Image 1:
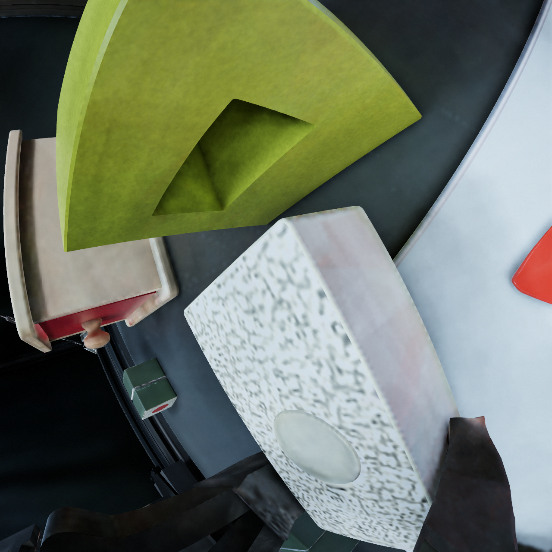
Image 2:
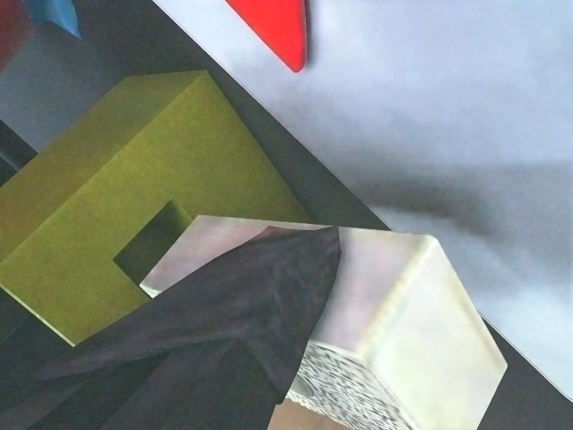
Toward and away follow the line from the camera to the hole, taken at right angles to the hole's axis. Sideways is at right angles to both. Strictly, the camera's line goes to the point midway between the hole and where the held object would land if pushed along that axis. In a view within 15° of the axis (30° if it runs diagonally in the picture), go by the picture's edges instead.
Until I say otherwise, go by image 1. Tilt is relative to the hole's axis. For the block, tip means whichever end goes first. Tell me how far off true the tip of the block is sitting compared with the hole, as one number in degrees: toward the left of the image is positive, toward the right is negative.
7°
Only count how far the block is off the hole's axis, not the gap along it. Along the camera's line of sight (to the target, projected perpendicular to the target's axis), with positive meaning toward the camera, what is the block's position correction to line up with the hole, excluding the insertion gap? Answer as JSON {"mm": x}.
{"mm": -3.6}
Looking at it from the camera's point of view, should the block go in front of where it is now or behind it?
behind
